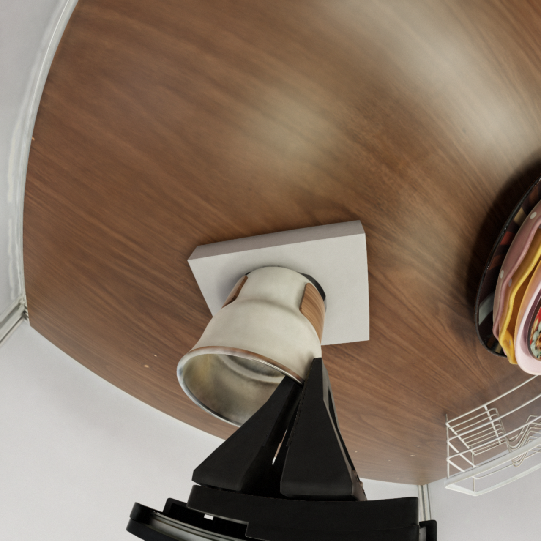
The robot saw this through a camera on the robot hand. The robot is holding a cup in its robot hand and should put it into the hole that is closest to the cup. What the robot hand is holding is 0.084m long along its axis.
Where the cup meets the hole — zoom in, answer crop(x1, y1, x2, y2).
crop(180, 190, 450, 460)
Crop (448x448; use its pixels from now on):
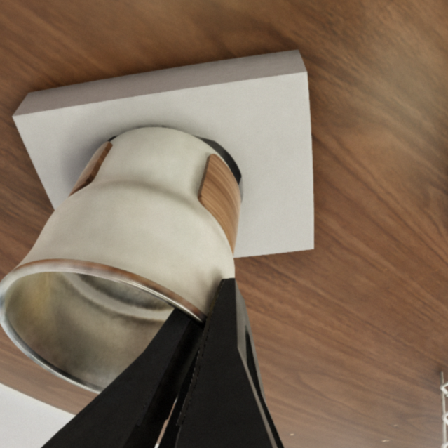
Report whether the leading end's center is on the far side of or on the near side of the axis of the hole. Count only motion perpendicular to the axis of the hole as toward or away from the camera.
Near side
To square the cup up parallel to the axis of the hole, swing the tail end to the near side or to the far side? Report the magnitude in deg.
1 degree to the far side
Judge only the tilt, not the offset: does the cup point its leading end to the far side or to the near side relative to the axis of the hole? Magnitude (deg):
1 degree to the far side
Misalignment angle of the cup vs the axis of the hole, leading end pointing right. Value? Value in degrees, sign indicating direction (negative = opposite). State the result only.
7
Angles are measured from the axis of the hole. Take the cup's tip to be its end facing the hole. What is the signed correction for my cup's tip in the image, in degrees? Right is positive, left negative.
-7°
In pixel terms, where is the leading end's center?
(164, 188)
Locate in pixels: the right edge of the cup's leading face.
(235, 204)
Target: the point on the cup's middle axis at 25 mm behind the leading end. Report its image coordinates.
(150, 226)
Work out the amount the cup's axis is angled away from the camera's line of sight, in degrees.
41
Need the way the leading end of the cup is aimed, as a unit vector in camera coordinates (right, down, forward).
[0.24, -0.52, 0.82]
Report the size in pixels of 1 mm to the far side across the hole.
1.7
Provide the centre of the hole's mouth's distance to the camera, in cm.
21.1 cm
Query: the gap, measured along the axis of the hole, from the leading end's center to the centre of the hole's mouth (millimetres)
3.8
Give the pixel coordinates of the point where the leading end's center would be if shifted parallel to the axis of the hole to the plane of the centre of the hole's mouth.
(165, 183)
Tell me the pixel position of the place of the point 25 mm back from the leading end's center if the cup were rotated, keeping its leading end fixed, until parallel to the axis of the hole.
(157, 228)
